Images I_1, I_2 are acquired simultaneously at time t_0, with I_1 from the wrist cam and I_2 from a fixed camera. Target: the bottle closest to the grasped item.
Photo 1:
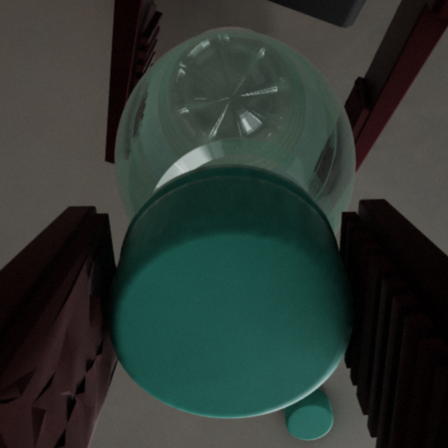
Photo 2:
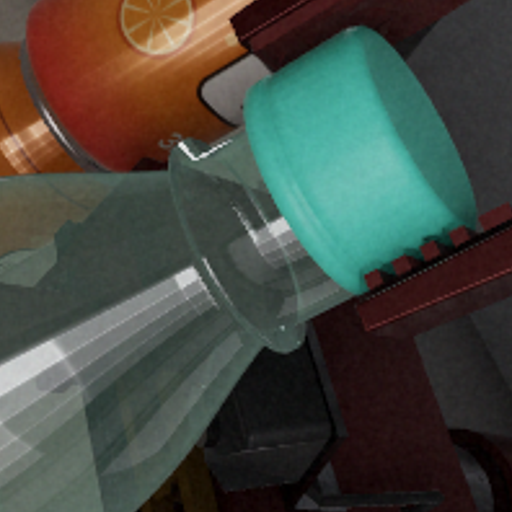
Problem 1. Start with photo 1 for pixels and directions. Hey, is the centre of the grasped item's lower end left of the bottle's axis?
Yes

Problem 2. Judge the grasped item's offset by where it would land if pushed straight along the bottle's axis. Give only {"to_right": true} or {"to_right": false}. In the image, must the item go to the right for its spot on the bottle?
{"to_right": true}

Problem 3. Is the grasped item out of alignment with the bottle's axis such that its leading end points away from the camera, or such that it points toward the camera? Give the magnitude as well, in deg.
5° toward

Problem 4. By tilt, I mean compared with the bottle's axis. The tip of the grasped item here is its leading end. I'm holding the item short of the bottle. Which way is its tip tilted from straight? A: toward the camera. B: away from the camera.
A

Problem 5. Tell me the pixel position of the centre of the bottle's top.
[240, 235]

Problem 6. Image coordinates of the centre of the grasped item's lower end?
[230, 266]

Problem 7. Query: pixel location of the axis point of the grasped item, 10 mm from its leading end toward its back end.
[231, 302]

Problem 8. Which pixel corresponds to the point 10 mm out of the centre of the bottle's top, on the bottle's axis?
[242, 258]

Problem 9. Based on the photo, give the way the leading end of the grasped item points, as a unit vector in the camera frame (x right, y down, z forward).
[-0.06, -0.52, 0.86]

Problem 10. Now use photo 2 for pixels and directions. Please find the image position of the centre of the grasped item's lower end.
[316, 189]

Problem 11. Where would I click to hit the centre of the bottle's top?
[247, 241]

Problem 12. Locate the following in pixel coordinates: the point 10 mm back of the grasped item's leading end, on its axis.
[376, 154]

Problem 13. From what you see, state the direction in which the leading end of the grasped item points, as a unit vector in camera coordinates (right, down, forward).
[-0.82, 0.43, 0.38]

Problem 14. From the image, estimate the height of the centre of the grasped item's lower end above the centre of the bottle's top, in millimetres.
12.4

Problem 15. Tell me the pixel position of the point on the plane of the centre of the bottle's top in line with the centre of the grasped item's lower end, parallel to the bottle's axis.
[241, 230]

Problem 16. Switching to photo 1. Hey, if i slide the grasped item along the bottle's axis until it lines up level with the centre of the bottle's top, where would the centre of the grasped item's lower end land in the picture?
[230, 237]

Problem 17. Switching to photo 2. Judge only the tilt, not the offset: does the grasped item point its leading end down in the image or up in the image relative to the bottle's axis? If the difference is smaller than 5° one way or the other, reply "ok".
ok
